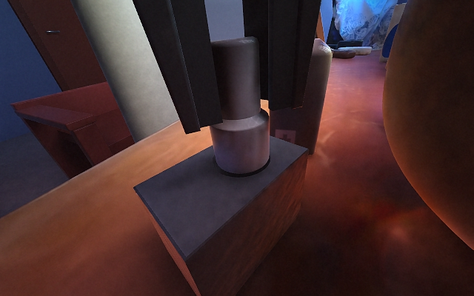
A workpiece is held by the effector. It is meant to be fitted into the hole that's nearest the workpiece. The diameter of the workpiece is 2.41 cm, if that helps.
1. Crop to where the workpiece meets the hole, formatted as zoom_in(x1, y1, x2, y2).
zoom_in(80, 0, 350, 270)
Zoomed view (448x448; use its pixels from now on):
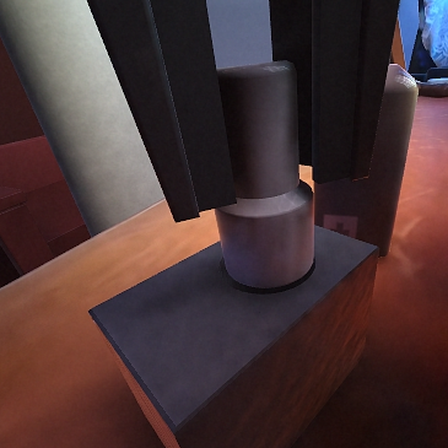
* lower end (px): [269, 260]
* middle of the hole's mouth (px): [266, 261]
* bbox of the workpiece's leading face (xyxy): [225, 238, 313, 289]

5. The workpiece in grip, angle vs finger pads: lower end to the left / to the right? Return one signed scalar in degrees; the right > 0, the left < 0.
0
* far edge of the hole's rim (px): [264, 237]
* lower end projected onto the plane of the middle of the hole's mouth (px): [269, 264]
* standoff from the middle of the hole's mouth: 1.4 mm
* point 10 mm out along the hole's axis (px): [264, 231]
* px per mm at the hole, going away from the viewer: 2.0

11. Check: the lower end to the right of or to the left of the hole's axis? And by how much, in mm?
right, 0.7 mm

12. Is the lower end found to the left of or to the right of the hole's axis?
right
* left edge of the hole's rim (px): [218, 265]

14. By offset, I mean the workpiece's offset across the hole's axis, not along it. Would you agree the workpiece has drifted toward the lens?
Yes

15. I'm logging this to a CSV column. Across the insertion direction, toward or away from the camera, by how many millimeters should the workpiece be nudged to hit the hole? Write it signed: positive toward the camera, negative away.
-1.7
